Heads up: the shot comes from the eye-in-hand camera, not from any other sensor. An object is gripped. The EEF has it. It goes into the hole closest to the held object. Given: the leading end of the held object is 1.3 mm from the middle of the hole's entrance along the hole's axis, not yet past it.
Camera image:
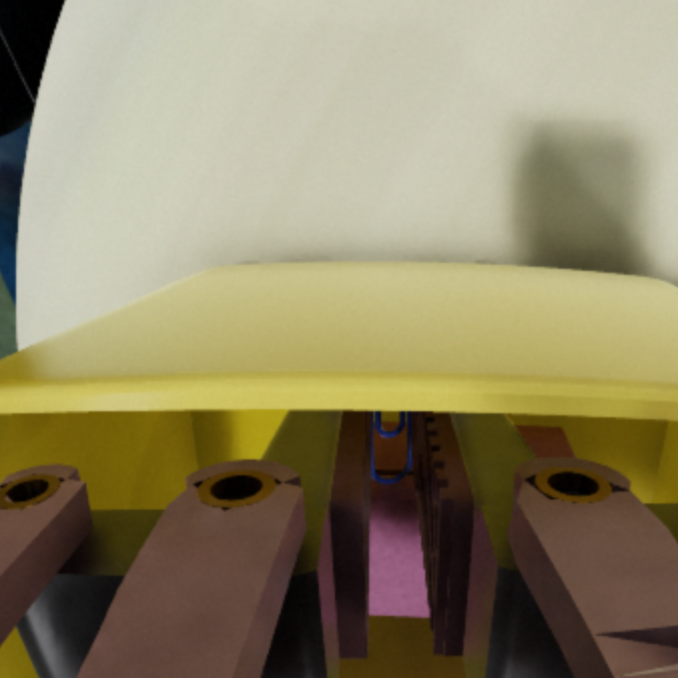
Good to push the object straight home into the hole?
No. Turn the object 26° clockwise, as seen from its tail end. Shift the object 7.3 mm away from the camera. Then slide it straight in.
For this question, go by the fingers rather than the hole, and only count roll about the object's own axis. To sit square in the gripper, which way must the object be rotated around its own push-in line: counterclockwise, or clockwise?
It must be rotated clockwise, by 21 degrees.
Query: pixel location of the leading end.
[390, 483]
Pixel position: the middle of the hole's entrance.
[392, 472]
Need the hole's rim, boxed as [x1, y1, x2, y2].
[366, 469, 419, 476]
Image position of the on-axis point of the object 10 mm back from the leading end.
[390, 434]
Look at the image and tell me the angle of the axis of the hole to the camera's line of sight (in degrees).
64°
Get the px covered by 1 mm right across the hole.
5.0
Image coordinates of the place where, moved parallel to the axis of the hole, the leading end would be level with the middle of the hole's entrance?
[390, 489]
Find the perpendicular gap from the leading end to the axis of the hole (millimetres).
7.3 mm
